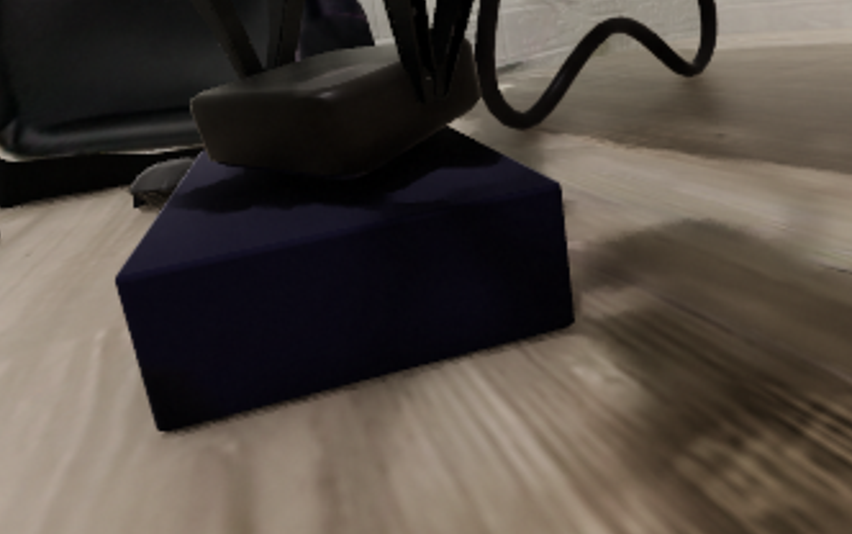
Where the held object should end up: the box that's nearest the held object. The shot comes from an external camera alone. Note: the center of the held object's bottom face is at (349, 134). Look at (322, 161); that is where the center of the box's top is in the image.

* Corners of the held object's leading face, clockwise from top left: (207, 167), (343, 105), (485, 102), (359, 185)
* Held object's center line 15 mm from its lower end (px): (340, 98)
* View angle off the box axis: 77°
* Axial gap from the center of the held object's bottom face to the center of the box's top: 11.5 mm
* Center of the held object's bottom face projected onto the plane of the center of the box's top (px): (354, 162)
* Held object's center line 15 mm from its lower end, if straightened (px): (342, 97)

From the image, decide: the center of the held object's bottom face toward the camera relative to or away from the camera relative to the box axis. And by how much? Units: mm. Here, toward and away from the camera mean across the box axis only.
Unclear from this view: somewhere between 17.0 mm toward and 3.0 mm away. A closer look or another angle would help.

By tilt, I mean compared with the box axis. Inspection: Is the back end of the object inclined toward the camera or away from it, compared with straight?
The back end is inclined 4° toward the camera.

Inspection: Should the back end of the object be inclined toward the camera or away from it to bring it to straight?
The back end should be inclined 4° away from the camera.
